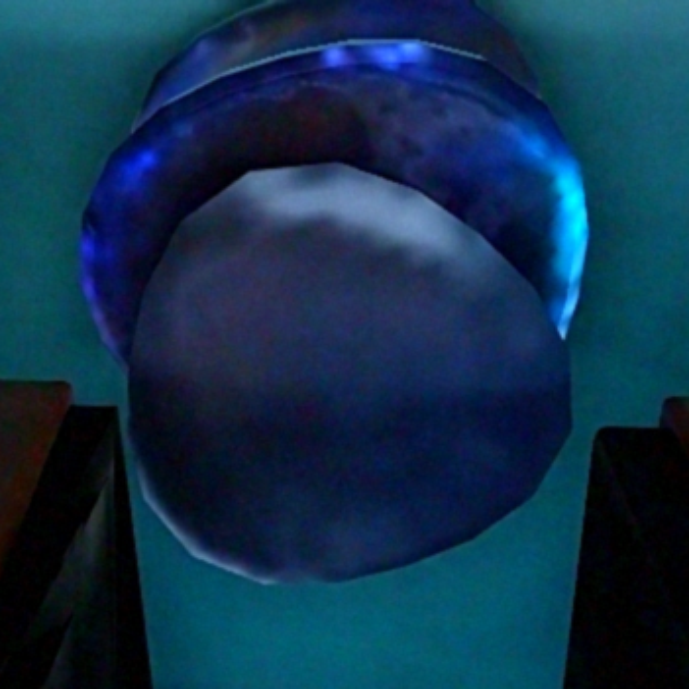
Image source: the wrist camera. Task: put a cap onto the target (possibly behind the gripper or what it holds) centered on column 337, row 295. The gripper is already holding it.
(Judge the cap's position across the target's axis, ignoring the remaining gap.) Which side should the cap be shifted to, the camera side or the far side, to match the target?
The camera side, 3.4 mm.
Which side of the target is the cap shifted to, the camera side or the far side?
The far side, 3.4 mm.
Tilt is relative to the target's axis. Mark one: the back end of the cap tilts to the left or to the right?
right
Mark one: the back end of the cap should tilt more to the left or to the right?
left
